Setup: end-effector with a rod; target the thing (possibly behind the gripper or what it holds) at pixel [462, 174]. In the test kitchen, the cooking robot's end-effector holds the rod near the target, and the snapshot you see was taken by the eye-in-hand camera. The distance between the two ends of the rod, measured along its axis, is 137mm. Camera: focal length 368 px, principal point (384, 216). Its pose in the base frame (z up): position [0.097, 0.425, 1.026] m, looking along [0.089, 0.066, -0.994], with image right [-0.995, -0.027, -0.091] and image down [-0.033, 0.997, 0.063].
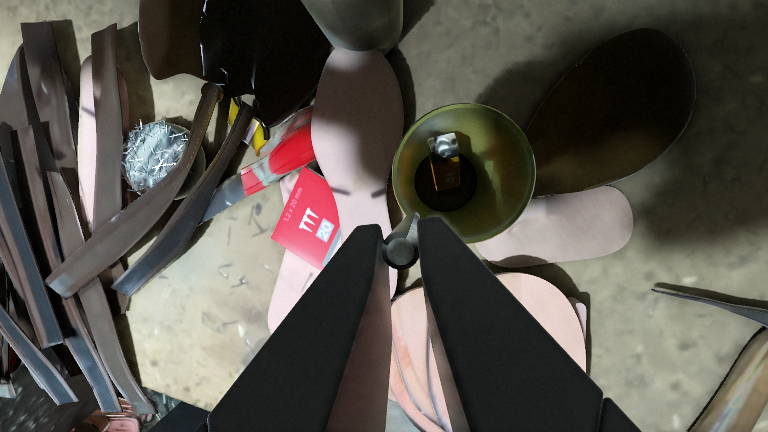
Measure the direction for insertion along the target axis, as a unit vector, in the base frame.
[0.00, 0.00, -1.00]

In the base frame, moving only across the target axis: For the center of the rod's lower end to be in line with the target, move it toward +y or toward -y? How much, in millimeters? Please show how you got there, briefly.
Move to the right ≈ 25.1 mm, along [-1.00, -0.03, 0.00]
Move toward the bottom of the picture ≈ -21.9 mm, along [-0.03, 1.00, 0.00]
y: 25.1 × -0.03 + -21.9 × 1.0 = -22.7 mm
Final answer: 22.7 mm -y

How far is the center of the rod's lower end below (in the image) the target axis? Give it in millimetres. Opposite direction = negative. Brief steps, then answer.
Leading end at (414, 216), target at (462, 174)
Gap along the axis ≈ 1.3 mm
Pushed straight in, it lands at (414, 216)
Its miss has a component of 41.7 px toward the bottom of the picture
Scale that way ≈ 1.91 px/mm
Offset = 41.7 / 1.91 = 21.8 mm
Final answer: +21.8

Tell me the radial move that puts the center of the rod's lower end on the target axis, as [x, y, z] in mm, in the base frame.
[-24.5, -22.6, 0.0]

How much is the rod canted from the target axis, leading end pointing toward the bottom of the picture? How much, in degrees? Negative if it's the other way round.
+1

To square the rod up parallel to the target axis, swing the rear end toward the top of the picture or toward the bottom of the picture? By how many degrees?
1° down

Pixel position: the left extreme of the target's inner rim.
(395, 174)

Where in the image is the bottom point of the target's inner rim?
(461, 241)

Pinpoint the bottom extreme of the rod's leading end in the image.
(414, 222)

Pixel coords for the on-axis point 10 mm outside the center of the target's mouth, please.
(465, 173)

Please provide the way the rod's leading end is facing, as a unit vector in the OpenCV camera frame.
[0.10, -0.04, 0.99]

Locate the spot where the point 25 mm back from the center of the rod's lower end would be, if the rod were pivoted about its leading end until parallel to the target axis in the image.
(413, 219)
